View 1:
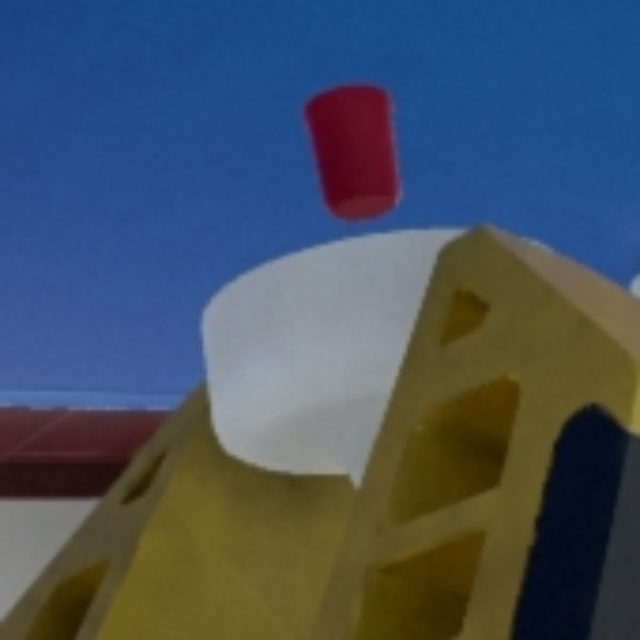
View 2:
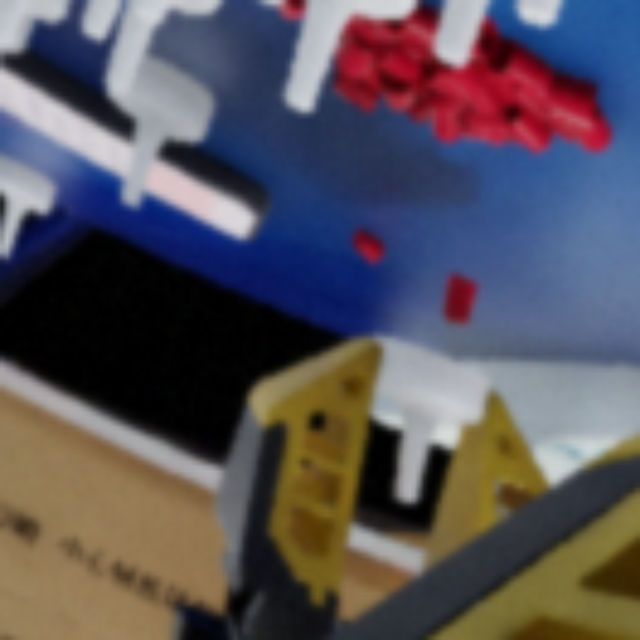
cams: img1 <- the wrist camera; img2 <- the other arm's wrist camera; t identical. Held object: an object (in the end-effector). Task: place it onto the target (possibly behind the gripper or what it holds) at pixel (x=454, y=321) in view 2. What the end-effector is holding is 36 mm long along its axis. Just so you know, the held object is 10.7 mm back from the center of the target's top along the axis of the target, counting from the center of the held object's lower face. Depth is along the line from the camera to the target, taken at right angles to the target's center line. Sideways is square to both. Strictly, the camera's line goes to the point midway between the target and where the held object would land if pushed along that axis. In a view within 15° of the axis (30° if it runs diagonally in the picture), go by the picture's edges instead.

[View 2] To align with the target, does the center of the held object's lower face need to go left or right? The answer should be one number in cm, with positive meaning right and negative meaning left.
0.4
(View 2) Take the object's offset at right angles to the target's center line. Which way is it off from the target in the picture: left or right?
Left
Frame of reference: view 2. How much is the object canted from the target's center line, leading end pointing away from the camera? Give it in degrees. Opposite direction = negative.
-1
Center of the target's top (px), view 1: (364,208)
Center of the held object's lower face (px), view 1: (384,302)
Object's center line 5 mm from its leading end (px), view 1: (392,356)
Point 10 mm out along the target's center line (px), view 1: (381,310)
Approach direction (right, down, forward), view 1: [-0.15, -0.95, 0.27]
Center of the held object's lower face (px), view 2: (431,358)
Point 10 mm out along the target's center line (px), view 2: (447,360)
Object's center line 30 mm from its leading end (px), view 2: (409,477)
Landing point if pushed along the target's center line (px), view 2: (439,317)
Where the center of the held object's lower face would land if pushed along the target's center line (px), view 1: (366,189)
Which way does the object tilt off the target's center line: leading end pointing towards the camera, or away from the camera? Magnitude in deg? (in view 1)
Away, 2°
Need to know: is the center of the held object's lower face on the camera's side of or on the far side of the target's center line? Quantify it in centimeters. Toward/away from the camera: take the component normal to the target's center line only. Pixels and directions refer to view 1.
Camera's side, 0.4 cm
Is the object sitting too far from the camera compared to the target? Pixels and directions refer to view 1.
No
